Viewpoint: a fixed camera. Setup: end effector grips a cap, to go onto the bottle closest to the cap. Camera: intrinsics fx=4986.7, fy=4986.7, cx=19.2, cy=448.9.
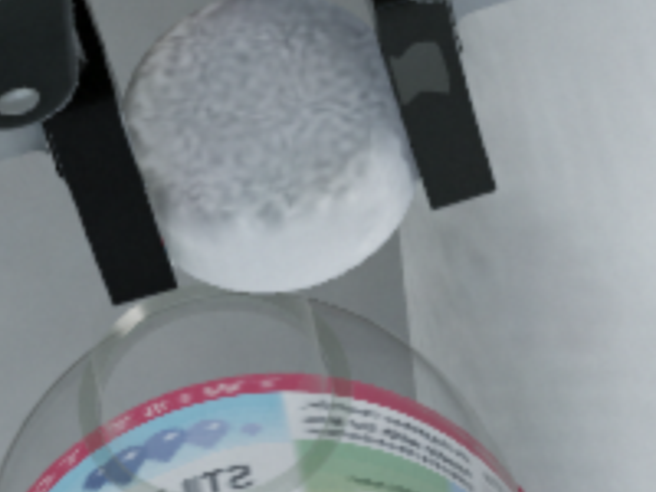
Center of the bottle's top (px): (202, 339)
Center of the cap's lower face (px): (277, 168)
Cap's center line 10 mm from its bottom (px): (260, 115)
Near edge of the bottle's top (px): (220, 433)
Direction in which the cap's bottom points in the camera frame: [0.20, 0.46, 0.87]
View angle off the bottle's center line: 34°
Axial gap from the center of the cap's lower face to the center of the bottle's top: 14.6 mm
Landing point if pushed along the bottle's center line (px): (292, 252)
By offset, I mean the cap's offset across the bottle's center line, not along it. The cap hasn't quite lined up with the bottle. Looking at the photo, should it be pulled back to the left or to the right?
It should be pulled back to the left.
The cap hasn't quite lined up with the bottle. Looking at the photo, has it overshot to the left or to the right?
It has overshot to the right.
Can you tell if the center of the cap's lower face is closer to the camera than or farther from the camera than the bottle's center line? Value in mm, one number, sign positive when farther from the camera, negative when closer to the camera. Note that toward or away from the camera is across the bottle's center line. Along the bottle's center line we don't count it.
8.1
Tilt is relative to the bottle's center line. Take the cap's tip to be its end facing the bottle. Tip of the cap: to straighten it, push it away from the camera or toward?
Toward
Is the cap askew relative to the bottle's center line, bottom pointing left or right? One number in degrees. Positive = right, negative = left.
4
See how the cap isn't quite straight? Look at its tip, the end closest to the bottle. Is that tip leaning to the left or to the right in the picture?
Right
